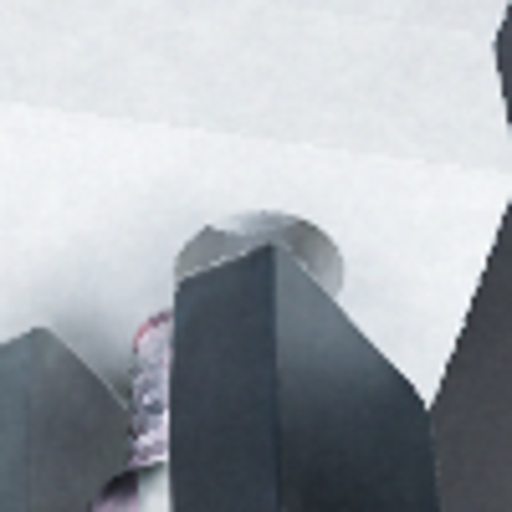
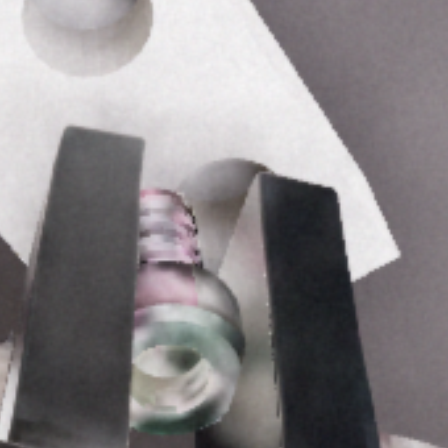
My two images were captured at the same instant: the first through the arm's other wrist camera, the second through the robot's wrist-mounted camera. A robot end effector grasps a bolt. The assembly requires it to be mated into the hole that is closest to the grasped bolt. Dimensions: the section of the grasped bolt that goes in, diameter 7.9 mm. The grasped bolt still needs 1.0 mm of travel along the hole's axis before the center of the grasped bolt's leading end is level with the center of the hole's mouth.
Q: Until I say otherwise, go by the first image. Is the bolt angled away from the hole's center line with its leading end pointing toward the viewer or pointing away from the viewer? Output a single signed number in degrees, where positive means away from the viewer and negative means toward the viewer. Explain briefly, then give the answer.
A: If it were straight, the bolt would be seen about 44° from end-on
It's seen about 43° from end-on
Its tail end leans 44 - 43 = 1° toward the viewer, so its leading end points away from the viewer
Final answer: 1
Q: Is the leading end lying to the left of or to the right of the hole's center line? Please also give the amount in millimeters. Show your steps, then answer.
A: Leading end at (190, 349), hole at (259, 275)
Gap along the axis ≈ 1.0 mm
Pushed straight in, it lands at (190, 338)
Its miss has a component of 72.6 px to the left
Scale that way ≈ 14.91 px/mm
Offset = 72.6 / 14.91 = 4.9 mm
Final answer: 4.9 mm left
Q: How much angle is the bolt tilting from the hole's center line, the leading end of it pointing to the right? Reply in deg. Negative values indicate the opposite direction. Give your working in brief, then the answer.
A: Leading end at (190, 349)
10 mm back along its center line: (187, 456)
If it were straight, that would be at (194, 457)
The difference has a component of 7.6 px to the left
At about 15.54 px/mm, that's 7.6 / 15.54 = 0.5 mm
Its tail end leans asin(0.5 / 10) = 3° that way, so its leading end points to the right
Final answer: 3
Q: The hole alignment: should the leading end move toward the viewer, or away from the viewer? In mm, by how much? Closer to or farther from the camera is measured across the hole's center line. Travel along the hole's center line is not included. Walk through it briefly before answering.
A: The first image: leading end at (190, 349), hole at (259, 275)
The second image: leading end at (154, 224), hole at (229, 210)
Let g be the gap along the axis, d the offset away from the first image's camera, and s the offset to the right in the first image
s ≈ -4.9 mm
In the first image it looks 4.6 mm out along the axis: 0.68 g + 0.73 d + 0.02 s = 4.6
In the second image it looks -7.2 mm across the axis (right is positive): -0.83 d + 0.55 s = -7.2
Solving: g = 1.1 mm, d = 5.4 mm
Final answer: 5.4 mm toward
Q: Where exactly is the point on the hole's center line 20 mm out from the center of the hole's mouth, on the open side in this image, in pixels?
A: (275, 501)
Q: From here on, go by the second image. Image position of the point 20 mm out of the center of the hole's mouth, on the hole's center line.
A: (261, 342)
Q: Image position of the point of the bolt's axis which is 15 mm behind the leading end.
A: (163, 315)
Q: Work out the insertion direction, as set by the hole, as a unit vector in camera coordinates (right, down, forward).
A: [-0.02, -0.52, 0.85]
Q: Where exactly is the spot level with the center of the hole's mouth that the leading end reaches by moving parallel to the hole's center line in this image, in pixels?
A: (153, 218)
